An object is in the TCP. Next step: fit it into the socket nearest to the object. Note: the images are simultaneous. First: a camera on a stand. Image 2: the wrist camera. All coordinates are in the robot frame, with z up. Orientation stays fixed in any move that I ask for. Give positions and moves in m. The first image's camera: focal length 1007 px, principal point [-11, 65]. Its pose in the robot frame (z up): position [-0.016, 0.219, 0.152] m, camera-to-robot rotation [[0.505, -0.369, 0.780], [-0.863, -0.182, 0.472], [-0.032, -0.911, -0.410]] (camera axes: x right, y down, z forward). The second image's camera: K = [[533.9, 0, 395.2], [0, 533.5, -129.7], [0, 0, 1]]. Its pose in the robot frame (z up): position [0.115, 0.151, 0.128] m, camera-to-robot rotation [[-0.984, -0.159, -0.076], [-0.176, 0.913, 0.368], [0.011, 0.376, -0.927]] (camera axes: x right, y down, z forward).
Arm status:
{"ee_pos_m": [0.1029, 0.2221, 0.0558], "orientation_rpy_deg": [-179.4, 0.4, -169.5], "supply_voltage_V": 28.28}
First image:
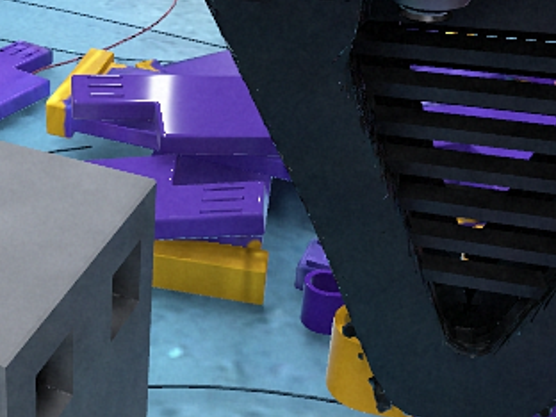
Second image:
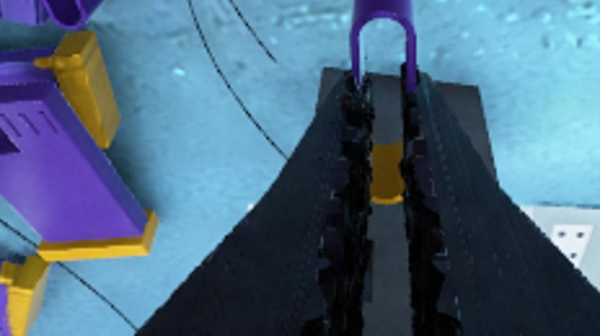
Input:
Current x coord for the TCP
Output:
0.1029

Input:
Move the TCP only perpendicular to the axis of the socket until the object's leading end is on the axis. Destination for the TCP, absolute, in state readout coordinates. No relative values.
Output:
[0.1059, 0.2221, 0.0528]

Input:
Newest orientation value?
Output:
[-179.4, 0.4, -169.5]
